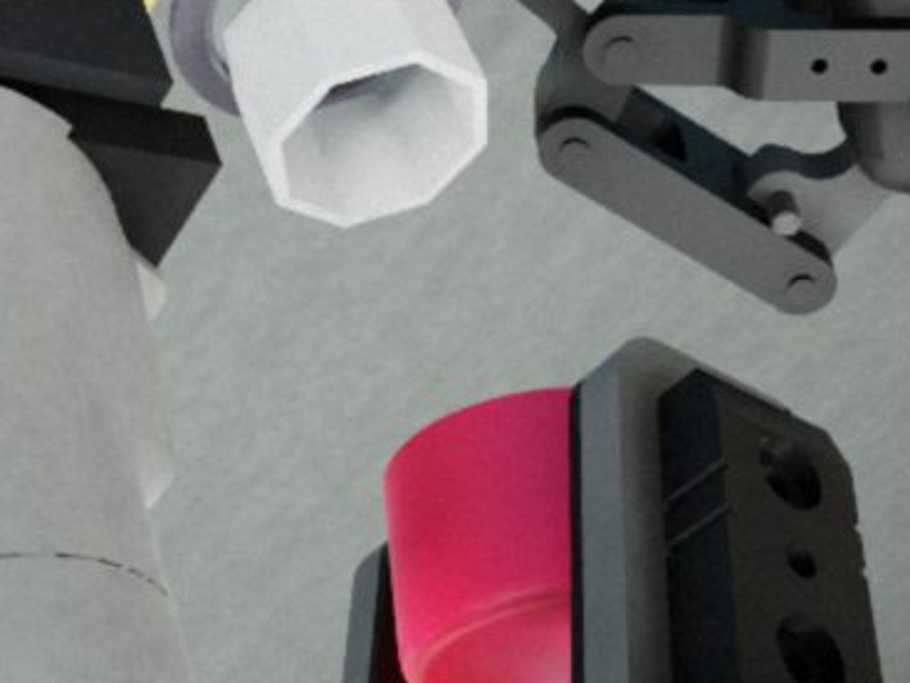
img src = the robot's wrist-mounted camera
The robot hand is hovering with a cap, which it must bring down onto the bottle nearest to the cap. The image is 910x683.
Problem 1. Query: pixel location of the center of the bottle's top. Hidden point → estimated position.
[380, 143]
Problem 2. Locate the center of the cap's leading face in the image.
[542, 472]
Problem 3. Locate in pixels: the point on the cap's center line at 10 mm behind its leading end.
[557, 569]
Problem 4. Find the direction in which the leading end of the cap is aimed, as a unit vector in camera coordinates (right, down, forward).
[-0.10, -0.83, 0.55]
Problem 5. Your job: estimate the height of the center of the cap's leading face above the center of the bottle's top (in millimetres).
36
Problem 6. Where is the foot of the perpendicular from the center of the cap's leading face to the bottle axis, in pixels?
[509, 432]
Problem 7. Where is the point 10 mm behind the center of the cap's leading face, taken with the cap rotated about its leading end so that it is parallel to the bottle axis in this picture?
[583, 563]
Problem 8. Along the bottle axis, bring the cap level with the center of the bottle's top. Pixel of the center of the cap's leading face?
[415, 192]
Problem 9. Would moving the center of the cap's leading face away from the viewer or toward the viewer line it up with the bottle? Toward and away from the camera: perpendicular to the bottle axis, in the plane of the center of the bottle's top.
Toward
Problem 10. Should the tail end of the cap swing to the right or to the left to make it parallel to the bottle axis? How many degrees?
13.6° right
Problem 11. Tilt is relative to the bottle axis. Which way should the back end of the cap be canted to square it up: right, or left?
It should be canted right.
